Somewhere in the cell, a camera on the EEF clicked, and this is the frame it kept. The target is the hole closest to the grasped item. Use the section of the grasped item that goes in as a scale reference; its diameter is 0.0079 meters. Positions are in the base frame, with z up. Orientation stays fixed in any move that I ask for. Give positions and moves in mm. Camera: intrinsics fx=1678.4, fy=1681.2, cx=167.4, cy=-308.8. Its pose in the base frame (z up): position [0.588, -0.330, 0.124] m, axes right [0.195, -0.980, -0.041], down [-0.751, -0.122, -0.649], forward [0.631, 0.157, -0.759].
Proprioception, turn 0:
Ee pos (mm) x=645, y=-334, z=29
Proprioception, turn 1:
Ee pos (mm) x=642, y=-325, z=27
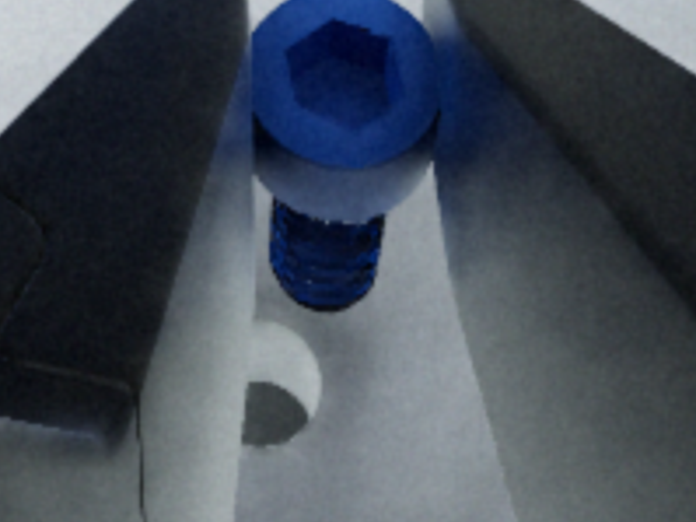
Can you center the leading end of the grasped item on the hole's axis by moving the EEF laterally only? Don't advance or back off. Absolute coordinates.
x=635, y=-321, z=27
